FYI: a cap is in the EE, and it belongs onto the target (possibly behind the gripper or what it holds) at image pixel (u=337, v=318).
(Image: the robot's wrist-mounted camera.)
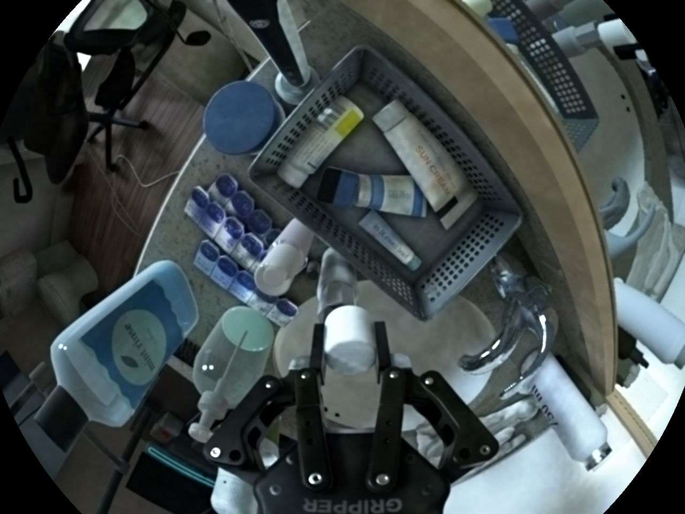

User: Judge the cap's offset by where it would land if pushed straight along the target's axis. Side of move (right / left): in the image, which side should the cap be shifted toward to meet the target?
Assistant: Left
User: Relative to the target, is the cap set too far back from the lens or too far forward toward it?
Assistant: Too far back from the lens, 2.7 mm.
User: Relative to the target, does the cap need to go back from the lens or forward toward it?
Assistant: Forward toward the lens, 2.7 mm.
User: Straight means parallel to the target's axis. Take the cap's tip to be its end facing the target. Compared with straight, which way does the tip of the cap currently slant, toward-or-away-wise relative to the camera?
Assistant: Toward the camera
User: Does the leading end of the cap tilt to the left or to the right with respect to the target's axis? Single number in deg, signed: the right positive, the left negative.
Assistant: 0
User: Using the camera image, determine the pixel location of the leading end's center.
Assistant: (349, 324)
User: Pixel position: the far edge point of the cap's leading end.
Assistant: (349, 341)
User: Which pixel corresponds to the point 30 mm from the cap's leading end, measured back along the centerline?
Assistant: (350, 354)
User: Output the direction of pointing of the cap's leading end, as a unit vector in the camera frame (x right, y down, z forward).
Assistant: [0.00, -0.40, 0.92]
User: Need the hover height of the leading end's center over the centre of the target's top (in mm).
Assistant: 2.9 mm
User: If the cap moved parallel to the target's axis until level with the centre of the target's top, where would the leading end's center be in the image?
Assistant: (349, 321)
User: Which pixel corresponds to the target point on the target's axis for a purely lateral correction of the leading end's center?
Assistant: (337, 321)
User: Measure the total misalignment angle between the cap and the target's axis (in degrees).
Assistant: 3°
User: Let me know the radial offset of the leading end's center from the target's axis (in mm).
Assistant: 8.8 mm
